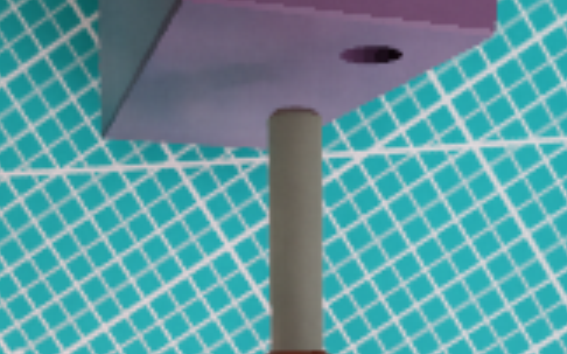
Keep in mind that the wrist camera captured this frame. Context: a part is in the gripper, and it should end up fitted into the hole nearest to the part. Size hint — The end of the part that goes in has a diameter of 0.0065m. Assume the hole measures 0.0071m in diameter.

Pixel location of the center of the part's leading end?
(294, 111)

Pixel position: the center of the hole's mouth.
(370, 55)

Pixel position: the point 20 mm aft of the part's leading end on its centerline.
(296, 280)

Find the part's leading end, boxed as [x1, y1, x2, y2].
[267, 104, 322, 117]

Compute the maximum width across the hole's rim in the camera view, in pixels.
63 px

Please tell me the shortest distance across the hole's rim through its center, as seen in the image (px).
18 px

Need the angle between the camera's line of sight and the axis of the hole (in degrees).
74.7°

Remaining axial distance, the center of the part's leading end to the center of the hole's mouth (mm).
6 mm

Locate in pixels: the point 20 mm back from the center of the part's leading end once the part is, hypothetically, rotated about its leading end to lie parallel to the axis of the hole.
(292, 280)

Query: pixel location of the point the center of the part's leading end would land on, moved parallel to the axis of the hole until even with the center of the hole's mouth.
(295, 61)

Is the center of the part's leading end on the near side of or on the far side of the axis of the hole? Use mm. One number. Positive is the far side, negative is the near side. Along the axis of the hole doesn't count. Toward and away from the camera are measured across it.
2
